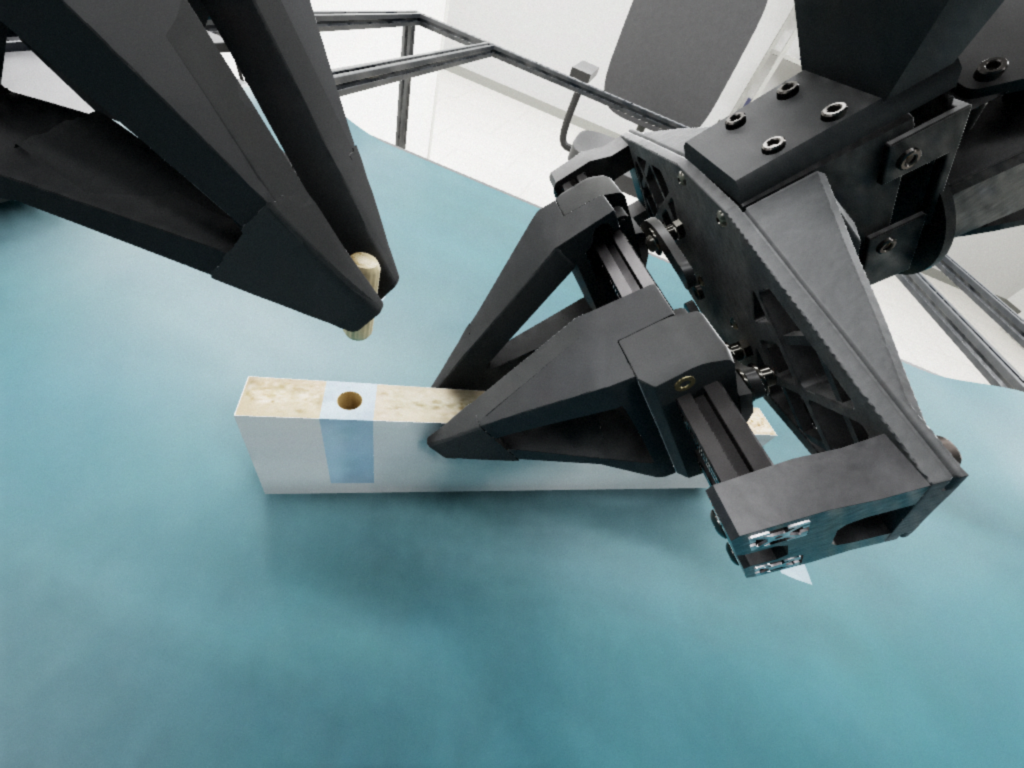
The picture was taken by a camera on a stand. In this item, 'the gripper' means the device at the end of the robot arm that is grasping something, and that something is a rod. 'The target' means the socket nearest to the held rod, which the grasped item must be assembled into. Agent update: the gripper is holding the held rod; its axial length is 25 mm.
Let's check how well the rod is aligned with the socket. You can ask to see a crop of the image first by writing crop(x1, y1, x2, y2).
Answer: crop(230, 190, 500, 460)
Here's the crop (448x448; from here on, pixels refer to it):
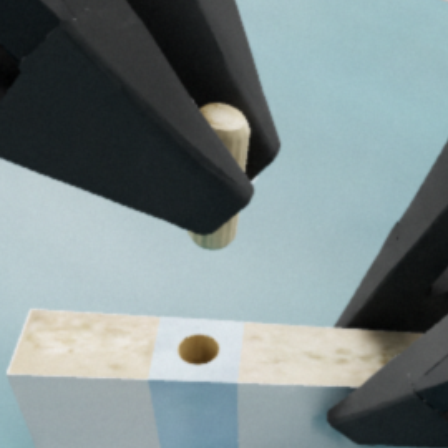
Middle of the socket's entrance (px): (198, 349)
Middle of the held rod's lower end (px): (211, 236)
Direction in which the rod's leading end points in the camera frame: [-0.34, 0.62, 0.71]
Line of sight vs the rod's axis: 45°
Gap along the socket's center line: 32.4 mm
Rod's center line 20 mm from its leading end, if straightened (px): (211, 139)
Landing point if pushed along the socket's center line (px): (211, 351)
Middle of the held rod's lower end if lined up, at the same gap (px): (196, 233)
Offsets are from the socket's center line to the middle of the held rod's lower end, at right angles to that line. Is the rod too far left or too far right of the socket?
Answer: right
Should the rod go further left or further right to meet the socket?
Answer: left
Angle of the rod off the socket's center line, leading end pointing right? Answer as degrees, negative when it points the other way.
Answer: -3
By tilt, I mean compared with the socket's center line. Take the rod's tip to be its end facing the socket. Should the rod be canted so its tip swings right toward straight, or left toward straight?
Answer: Right
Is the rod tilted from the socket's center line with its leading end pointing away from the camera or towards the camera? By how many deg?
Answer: Away, 2°
